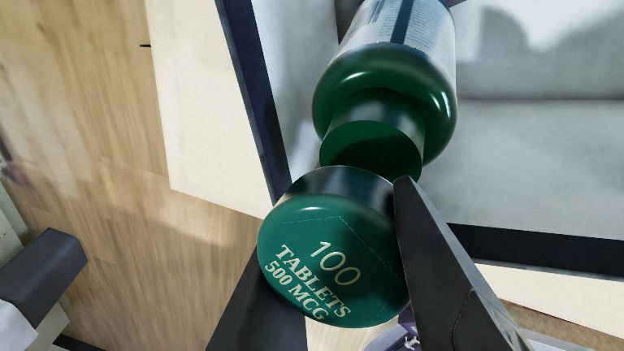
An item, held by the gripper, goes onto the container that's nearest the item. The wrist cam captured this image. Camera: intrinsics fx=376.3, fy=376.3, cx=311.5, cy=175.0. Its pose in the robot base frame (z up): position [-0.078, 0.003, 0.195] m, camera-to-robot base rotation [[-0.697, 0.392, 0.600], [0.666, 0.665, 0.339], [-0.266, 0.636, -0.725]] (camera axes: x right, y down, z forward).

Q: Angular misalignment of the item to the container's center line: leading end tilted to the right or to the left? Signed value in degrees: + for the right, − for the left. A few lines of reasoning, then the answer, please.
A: Leading end at (347, 228)
10 mm back along its center line: (338, 250)
If it were straight, that would be at (339, 257)
The difference has a component of 3.0 px to the left
At about 3.93 px/mm, that's 3.0 / 3.93 = 0.8 mm
Its tail end leans asin(0.8 / 10) = 5° that way, so its leading end points to the right
Answer: 5
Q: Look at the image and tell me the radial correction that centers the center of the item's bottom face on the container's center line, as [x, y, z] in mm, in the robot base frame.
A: [-6.7, -4.1, 0.0]
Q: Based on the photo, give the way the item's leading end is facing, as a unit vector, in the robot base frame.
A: [0.11, 0.20, -0.97]
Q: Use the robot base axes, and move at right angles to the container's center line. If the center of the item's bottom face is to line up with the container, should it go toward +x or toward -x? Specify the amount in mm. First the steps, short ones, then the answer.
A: Move to the right ≈ 1.2 mm, along [-0.65, 0.76, 0.00]
Move away from the viewer ≈ -7.7 mm, along [0.76, 0.65, 0.00]
x: 1.2 × -0.65 + -7.7 × 0.76 = -6.6 mm
Answer: -x, 6.6 mm
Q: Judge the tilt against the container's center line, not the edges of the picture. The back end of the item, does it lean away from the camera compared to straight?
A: No
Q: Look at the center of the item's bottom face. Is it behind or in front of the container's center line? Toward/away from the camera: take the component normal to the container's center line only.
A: Behind
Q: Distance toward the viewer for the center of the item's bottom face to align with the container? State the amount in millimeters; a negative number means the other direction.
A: 7.7
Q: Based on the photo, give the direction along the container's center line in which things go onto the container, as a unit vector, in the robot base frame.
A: [0.00, 0.00, -1.00]
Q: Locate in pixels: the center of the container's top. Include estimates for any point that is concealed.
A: (368, 164)
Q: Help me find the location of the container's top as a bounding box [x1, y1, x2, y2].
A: [318, 120, 421, 201]
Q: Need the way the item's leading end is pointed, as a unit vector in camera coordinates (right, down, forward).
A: [0.31, -0.44, 0.84]
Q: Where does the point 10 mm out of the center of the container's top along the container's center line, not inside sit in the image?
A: (363, 186)
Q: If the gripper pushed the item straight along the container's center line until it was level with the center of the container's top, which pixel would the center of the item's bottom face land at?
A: (360, 181)
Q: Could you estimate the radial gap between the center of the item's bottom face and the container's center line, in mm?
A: 7.8 mm
